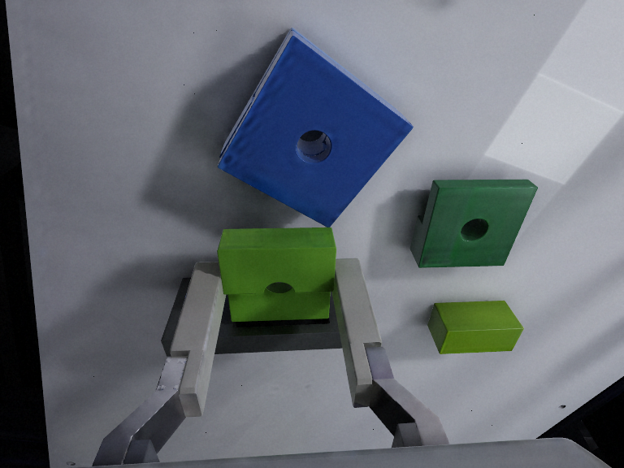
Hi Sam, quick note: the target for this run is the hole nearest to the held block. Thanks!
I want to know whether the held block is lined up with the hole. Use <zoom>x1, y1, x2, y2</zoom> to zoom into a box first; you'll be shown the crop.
<zoom>180, 170, 340, 330</zoom>
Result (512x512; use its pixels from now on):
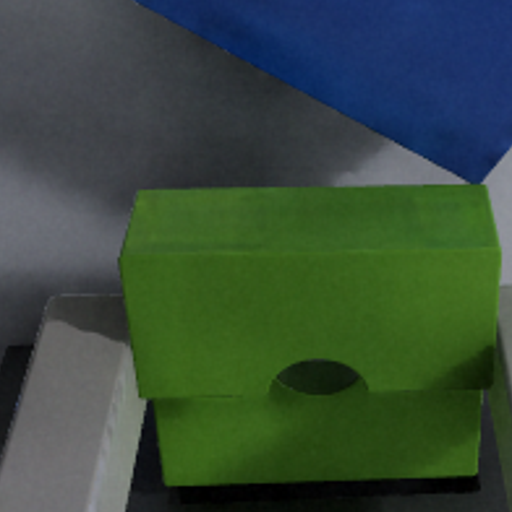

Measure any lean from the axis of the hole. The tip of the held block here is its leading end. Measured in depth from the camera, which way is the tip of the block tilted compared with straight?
Toward the camera

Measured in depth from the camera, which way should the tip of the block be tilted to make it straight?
Away from the camera
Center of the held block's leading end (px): (322, 463)
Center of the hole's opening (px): (325, 477)
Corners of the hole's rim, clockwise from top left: (173, 463), (475, 451), (480, 492), (167, 505)
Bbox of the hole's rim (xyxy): [167, 451, 480, 505]
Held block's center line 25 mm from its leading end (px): (318, 364)
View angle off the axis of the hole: 41°
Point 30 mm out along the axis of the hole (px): (318, 365)
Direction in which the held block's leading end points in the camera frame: [-0.02, 0.85, 0.53]
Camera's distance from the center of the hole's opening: 23.0 cm
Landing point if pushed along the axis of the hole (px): (323, 477)
